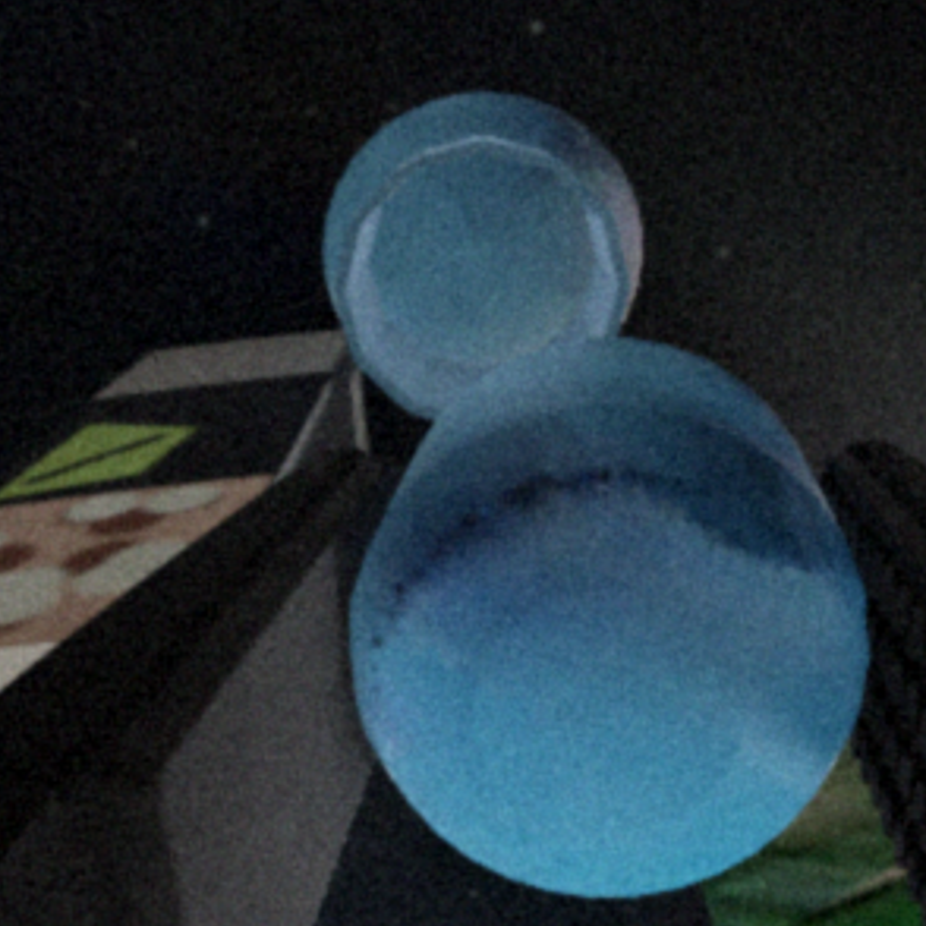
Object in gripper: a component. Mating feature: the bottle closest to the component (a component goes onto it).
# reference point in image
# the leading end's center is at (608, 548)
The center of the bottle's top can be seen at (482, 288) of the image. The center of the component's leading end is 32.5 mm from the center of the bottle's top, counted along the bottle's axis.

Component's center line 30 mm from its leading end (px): (609, 699)
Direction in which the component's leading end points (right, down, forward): [-0.03, -0.44, 0.90]
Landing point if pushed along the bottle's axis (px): (581, 450)
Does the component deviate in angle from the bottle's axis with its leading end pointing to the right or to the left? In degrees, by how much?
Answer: Right, 5 degrees
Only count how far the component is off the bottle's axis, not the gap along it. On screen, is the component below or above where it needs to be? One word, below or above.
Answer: below
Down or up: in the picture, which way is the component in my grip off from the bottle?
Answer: down
